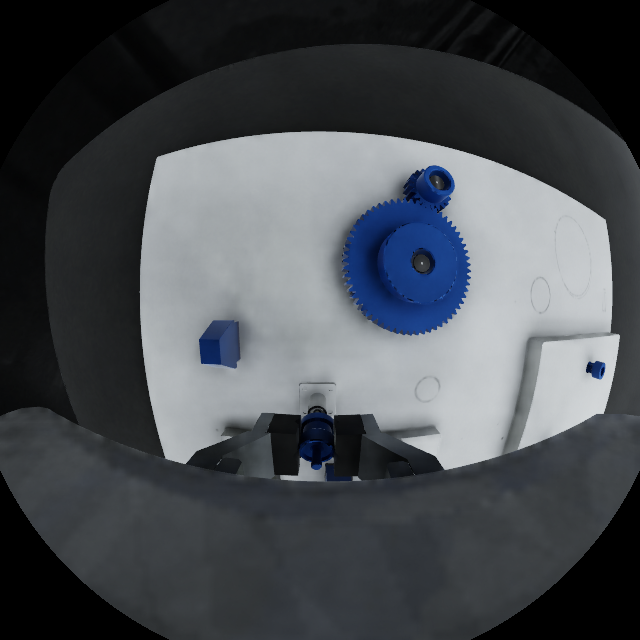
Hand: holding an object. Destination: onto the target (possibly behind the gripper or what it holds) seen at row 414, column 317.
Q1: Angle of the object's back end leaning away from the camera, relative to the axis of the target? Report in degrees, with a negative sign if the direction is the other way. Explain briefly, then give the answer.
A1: If it were straight, the object would be seen about 30° from end-on
It's seen about 42° from end-on
Its back end leans 42 - 30 = 12° away from the camera, so its leading end points toward the camera
Answer: 12

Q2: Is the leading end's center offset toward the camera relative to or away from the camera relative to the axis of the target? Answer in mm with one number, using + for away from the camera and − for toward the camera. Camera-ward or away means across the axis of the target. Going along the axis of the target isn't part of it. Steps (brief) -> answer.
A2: Leading end at [317, 425], target at [317, 414]
Gap along the axis ≈ 5.9 mm
Pushed straight on, it lands at [317, 418]
Its miss has a component of 3.4 px away from the camera
Scale that way ≈ 2.02 px/mm
Offset = 3.4 / 2.02 = 1.7 mm
Answer: 1.7

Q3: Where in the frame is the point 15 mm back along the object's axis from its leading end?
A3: [316, 451]

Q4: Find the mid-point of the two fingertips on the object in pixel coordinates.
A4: [317, 429]

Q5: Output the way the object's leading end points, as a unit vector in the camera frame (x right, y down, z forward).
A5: [0.01, -0.30, 0.95]

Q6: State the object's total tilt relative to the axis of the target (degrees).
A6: 12
